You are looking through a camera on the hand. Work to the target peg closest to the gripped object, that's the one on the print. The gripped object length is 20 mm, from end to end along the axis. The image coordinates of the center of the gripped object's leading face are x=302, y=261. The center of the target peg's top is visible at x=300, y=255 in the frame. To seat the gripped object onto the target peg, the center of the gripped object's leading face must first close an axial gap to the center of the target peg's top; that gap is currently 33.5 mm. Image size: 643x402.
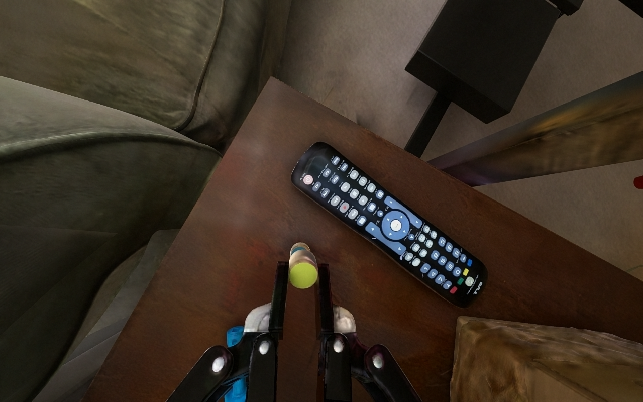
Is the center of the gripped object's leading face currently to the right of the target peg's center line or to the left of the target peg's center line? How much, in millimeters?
Right, 0.1 mm

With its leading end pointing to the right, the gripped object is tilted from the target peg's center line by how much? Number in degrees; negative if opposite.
0.6

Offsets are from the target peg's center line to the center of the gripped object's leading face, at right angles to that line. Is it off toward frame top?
Yes

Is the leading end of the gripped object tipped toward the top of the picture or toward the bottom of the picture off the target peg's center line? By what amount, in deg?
Up, 11.0°

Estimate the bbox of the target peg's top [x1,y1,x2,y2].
[290, 245, 311, 266]

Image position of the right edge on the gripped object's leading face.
x=315, y=261

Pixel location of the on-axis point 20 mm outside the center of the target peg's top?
x=301, y=260

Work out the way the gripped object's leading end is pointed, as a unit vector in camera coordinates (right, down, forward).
[-0.12, -0.11, 0.99]

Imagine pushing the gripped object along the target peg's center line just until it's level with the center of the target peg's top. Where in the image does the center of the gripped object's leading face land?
x=301, y=253
